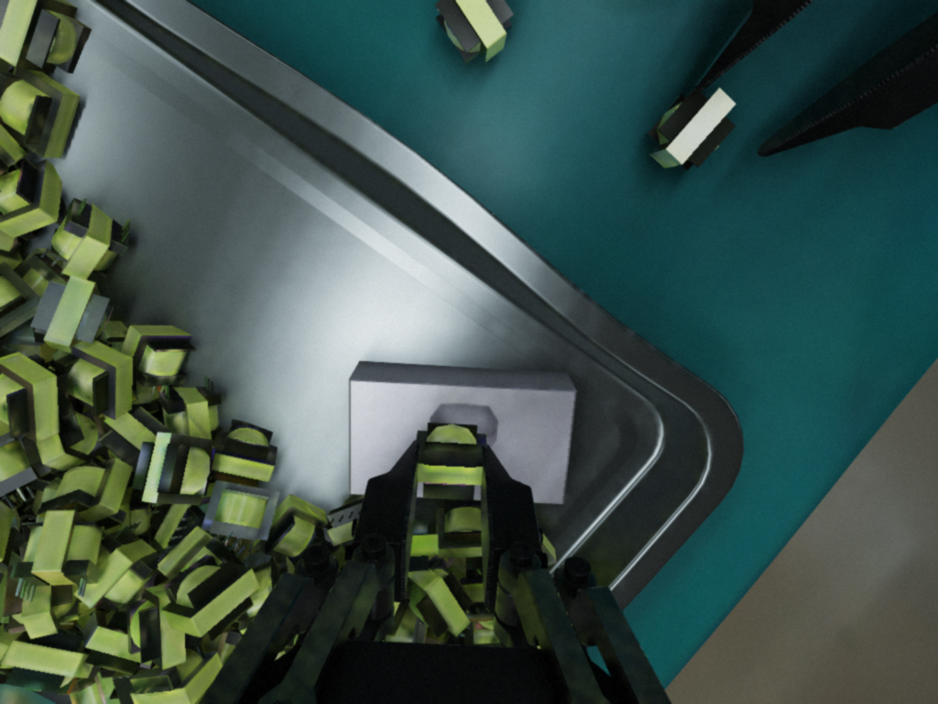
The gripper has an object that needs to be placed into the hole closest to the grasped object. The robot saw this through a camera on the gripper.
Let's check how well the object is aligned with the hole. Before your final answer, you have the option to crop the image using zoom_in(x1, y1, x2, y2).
zoom_in(370, 350, 530, 510)
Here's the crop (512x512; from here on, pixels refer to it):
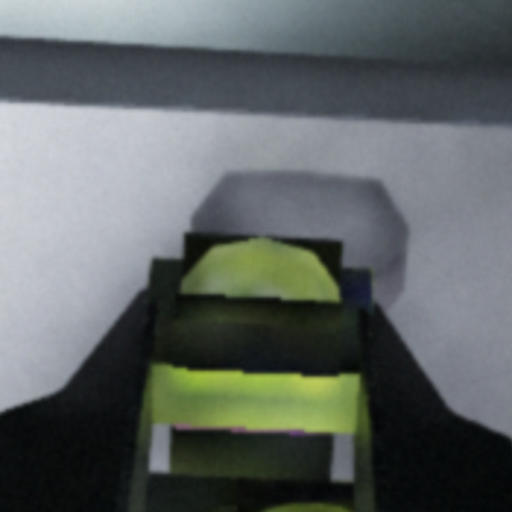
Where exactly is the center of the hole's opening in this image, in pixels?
(298, 253)
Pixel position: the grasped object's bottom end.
(260, 291)
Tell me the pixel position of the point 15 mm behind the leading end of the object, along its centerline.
(255, 377)
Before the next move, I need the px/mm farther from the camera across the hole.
7.9
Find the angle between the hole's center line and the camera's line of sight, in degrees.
24 degrees
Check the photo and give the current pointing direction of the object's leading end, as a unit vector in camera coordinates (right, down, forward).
[0.01, -0.45, 0.89]
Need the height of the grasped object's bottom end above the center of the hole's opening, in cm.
1.15 cm
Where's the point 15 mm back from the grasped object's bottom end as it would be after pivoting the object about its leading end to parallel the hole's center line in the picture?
(257, 354)
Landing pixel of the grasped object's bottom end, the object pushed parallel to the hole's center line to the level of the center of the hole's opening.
(262, 248)
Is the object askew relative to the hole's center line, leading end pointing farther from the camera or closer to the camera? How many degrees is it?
closer, 10 degrees
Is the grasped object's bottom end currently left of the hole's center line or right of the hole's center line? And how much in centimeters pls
left, 0.42 cm
